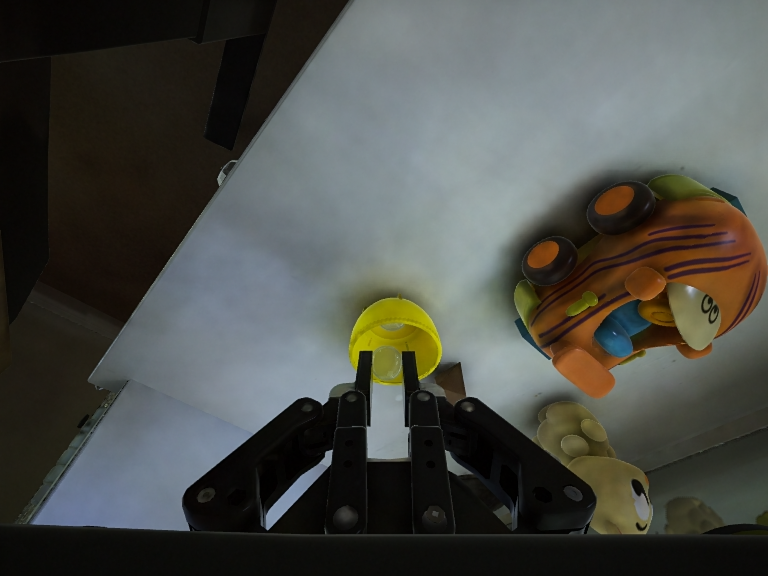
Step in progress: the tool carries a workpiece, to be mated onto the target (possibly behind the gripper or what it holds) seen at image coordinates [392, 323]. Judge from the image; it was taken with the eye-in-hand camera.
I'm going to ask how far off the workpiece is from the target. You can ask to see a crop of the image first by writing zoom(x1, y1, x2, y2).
zoom(330, 270, 450, 390)
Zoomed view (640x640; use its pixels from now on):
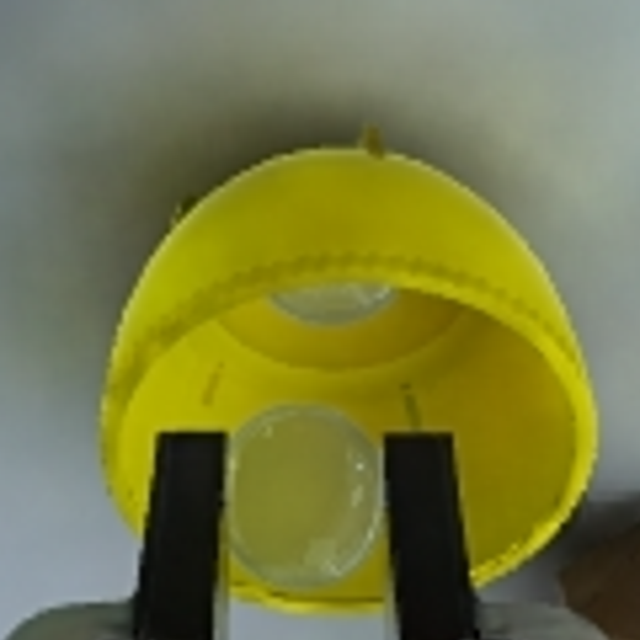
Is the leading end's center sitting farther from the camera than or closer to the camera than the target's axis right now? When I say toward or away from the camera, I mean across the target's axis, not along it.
closer
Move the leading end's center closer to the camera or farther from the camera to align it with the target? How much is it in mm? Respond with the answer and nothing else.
farther, 6.6 mm
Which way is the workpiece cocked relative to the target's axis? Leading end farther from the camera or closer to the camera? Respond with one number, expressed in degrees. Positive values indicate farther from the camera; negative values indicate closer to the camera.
26
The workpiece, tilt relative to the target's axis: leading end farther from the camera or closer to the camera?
farther
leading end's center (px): [299, 487]
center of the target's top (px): [332, 287]
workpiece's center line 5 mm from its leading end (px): [300, 505]
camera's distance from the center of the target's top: 24.4 cm
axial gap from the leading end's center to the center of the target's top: 39.5 mm
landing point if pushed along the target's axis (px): [292, 248]
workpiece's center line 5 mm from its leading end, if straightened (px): [300, 523]
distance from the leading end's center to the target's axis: 8.2 mm
